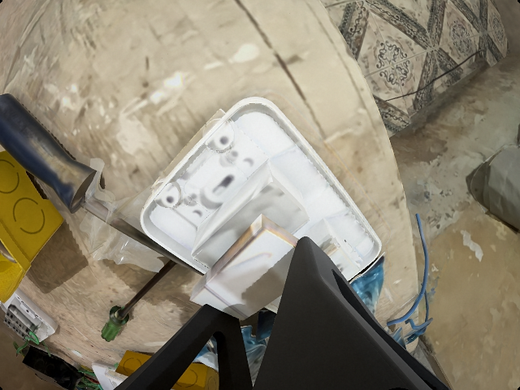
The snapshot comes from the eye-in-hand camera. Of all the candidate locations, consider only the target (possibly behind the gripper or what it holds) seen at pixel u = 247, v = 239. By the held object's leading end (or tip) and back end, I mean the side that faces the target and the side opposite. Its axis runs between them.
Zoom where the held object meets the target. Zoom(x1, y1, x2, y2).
zoom(170, 70, 410, 310)
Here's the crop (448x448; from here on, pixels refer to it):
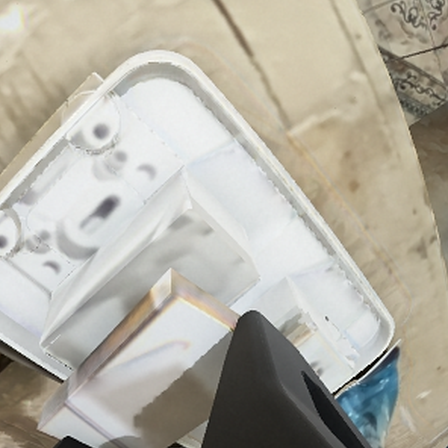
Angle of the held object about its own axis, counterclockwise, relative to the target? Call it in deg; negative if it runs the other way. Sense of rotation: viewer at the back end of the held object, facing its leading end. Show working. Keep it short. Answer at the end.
Across its leading end, its midline runs from [95, 346] to [202, 405]
Matched to the target, that would run from [101, 341] to [196, 409]
So it's rolled about 8° counterclockwise
=> +8
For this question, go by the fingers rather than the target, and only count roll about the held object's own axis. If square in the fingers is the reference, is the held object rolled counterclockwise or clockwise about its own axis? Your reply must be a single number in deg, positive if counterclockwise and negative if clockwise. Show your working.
Across its leading end, its midline runs from [95, 346] to [202, 405]
Square in the fingers, that would run from [101, 342] to [196, 409]
So it's rolled about 7° counterclockwise
=> +7
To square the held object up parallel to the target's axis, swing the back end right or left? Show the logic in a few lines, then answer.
Leading end at [152, 378]
10 mm back along its center line: [151, 416]
If it were straight, that would be at [156, 415]
The difference has a component of 5.5 px left
At about 5.33 px/mm, that's 5.5 / 5.33 = 1.0 mm
Its back end leans asin(1.0 / 10) = 6° that way, so its leading end points right
=> right
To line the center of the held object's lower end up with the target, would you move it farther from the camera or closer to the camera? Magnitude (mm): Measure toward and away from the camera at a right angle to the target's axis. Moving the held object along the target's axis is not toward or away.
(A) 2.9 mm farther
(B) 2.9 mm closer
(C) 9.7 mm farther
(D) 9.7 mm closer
D
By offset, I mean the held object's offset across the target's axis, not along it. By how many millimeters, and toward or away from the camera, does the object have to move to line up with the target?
9.7 mm toward the camera.
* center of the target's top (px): [145, 315]
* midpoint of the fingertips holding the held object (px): [173, 393]
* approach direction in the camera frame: [-0.11, -0.43, 0.90]
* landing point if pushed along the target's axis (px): [149, 350]
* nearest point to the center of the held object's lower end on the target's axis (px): [148, 343]
